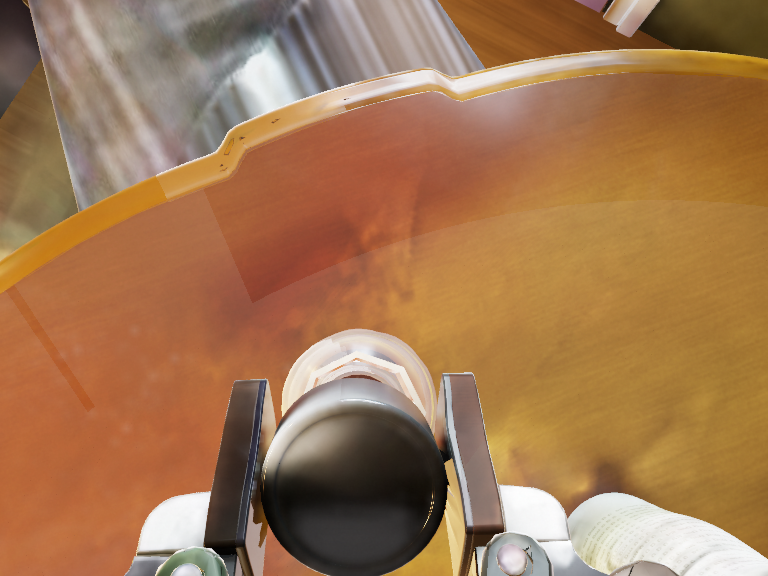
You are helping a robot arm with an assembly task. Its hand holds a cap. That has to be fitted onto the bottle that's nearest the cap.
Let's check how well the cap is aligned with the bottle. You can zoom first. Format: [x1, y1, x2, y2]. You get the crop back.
[180, 226, 530, 576]
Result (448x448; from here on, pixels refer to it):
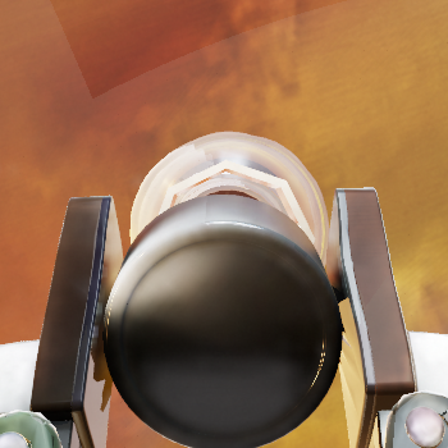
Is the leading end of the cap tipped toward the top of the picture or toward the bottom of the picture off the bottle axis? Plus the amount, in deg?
Up, 15.1 degrees
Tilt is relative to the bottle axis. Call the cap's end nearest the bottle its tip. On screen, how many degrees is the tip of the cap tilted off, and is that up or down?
15.1°, up
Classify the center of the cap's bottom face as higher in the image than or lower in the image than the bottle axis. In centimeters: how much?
Lower, 0.80 cm
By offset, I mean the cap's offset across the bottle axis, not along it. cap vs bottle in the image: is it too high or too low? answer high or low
low
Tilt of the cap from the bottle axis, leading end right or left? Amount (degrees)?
Left, 0.5 degrees
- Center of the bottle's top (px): (230, 244)
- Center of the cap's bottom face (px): (222, 295)
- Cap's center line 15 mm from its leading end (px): (223, 333)
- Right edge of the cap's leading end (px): (327, 294)
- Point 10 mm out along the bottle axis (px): (230, 247)
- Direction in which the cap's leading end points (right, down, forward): [-0.06, -0.11, 0.99]
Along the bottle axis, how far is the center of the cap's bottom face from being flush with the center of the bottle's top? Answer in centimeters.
Unclear when looking along the axis: roughly 0.00 to 1.20 cm. A side view would help.
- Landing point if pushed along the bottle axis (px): (222, 291)
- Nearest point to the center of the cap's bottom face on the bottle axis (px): (230, 246)
